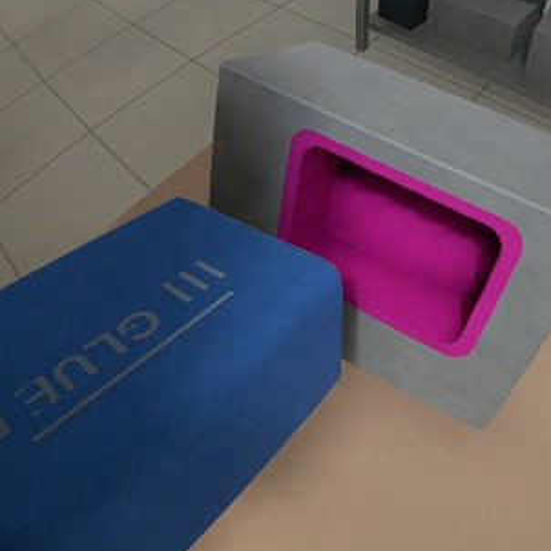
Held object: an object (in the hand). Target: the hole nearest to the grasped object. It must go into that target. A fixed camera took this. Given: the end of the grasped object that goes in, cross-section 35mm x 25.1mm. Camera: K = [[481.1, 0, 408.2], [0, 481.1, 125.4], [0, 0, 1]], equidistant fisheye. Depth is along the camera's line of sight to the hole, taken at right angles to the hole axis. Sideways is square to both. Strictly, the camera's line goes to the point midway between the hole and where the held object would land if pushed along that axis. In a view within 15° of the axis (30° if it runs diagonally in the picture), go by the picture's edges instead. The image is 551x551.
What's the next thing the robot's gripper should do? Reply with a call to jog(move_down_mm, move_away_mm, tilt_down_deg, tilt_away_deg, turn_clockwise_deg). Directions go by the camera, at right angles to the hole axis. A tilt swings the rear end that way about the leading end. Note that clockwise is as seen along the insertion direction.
jog(9.3, -11.2, 0, -1, 10)
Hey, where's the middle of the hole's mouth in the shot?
[381, 250]
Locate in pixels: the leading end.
[260, 282]
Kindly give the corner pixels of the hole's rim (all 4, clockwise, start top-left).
[305, 138], [508, 234], [453, 350], [286, 258]
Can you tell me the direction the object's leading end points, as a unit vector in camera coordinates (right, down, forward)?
[0.41, -0.27, 0.87]
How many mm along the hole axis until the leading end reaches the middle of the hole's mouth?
15.5 mm
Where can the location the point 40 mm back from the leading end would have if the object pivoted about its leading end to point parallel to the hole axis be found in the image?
[65, 430]
